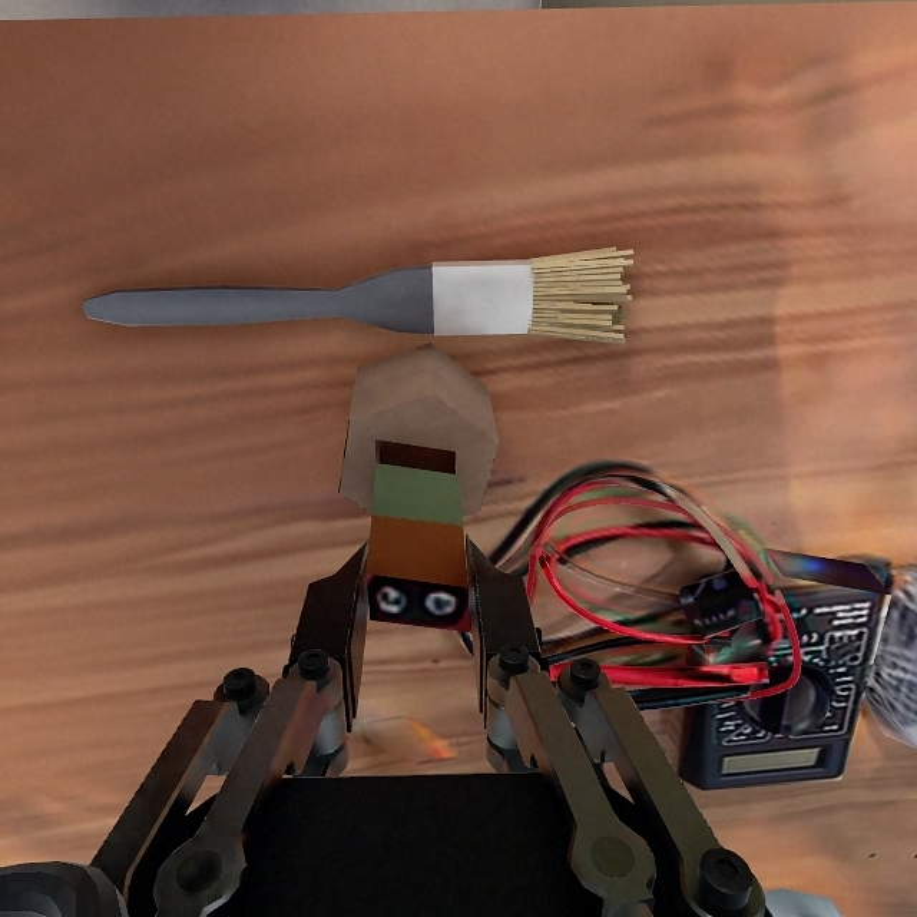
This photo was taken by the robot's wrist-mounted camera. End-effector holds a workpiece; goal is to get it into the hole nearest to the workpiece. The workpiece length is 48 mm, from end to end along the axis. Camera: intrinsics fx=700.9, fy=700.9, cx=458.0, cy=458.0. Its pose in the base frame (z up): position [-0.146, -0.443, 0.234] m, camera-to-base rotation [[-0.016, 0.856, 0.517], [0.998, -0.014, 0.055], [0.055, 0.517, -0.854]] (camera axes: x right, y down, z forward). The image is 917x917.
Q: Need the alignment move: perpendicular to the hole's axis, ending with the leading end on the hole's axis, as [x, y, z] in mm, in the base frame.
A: [-0.1, -0.8, 0.0]
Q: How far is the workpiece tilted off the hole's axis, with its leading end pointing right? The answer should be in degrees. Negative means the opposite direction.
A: +1
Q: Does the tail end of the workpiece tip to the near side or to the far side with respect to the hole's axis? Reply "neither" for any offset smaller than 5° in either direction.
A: neither
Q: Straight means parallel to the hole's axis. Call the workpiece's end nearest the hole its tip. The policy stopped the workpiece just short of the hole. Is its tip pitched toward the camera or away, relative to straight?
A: Its tip is pitched toward the camera.
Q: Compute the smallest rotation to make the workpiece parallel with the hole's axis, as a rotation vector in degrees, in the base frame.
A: [-1, -3, 0]
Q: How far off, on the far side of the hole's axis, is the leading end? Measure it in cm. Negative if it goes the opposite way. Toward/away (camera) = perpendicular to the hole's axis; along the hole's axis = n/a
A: +0.01
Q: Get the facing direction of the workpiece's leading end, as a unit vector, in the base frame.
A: [-0.06, 0.01, -1.00]
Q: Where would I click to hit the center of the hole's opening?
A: x=417, y=468
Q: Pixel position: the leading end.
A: x=420, y=490
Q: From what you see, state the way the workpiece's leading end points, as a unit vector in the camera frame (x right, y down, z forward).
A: [-0.04, -0.57, 0.82]
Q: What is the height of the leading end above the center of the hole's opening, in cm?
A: 1.28 cm
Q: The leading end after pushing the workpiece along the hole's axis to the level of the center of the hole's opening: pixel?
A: x=420, y=468
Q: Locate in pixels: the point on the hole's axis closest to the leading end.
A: x=417, y=490
